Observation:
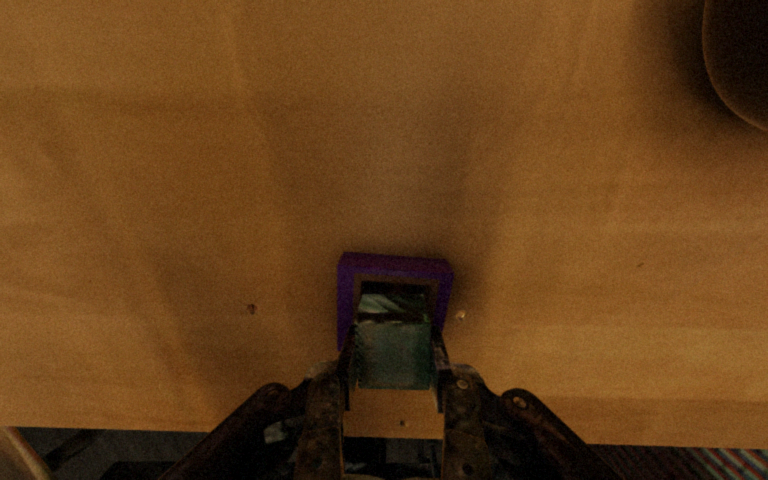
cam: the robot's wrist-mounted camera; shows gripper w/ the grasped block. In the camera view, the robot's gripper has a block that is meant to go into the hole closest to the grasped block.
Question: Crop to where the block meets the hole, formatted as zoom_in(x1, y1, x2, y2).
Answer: zoom_in(340, 260, 490, 410)
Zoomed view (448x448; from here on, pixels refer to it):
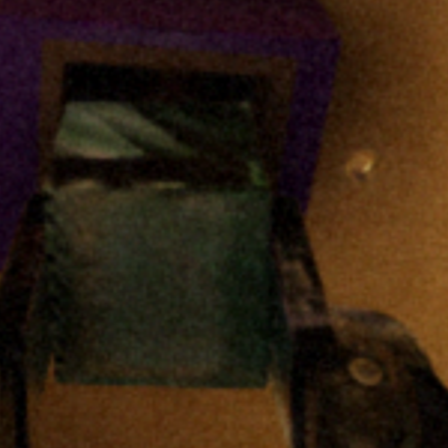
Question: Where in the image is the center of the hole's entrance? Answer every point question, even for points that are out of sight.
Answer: (160, 162)
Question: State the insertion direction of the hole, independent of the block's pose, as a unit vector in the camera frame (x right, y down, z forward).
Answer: [0.02, -0.35, 0.94]
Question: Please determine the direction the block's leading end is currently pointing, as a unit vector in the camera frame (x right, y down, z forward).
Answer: [0.05, -0.23, 0.97]
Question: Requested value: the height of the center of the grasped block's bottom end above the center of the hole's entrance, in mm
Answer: 5
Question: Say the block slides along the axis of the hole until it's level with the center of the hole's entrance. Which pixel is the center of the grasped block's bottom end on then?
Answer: (160, 171)
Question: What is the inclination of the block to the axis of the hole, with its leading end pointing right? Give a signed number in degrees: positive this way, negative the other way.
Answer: +1
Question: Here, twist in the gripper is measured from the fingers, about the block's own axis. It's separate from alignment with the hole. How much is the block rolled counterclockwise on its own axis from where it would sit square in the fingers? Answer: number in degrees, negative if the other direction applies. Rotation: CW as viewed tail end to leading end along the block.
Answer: +1
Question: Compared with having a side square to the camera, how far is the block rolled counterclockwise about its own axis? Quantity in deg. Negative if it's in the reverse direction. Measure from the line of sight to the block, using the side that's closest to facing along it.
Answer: +1
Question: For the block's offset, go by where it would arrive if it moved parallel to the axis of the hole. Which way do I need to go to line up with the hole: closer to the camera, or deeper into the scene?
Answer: Closer to the camera.
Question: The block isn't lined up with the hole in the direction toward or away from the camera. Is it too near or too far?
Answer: Too far
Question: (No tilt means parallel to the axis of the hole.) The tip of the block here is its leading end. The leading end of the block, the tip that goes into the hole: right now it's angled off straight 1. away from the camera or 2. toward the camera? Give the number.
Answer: 1
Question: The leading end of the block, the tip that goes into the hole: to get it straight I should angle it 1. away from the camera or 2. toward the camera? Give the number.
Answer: 2
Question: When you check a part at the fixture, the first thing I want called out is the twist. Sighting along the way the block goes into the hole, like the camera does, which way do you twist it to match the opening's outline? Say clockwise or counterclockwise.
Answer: clockwise
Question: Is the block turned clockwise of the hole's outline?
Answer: No.
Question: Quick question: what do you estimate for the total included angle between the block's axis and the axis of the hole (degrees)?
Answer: 7
